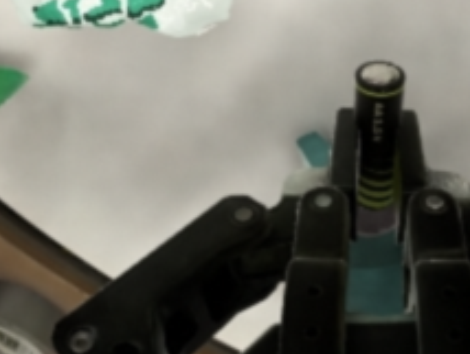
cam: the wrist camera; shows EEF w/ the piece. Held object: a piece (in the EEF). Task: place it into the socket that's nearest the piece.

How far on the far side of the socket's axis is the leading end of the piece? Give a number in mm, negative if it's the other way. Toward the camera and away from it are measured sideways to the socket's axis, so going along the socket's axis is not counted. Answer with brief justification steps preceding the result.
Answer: Leading end at [372, 198], socket at [374, 214]
Gap along the axis ≈ 10.7 mm
Pushed straight in, it lands at [378, 219]
Its miss has a component of 6.3 px toward the camera
Scale that way ≈ 2.03 px/mm
Offset = 6.3 / 2.03 = 3.1 mm
Answer: -3.1

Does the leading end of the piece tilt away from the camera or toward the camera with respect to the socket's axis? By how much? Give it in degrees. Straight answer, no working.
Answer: away, 5 degrees

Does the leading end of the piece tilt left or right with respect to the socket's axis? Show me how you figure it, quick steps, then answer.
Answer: Leading end at [372, 198]
50 mm back along its center line: [380, 75]
If it were straight, that would be at [341, 72]
The difference has a component of 37.0 px right
At about 3.59 px/mm, that's 37.0 / 3.59 = 10.3 mm
Its tail end leans asin(10.3 / 50) = 12° that way, so its leading end points left
Answer: left

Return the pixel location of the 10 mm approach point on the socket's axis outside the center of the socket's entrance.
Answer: [369, 194]

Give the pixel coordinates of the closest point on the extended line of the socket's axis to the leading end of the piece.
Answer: [369, 192]
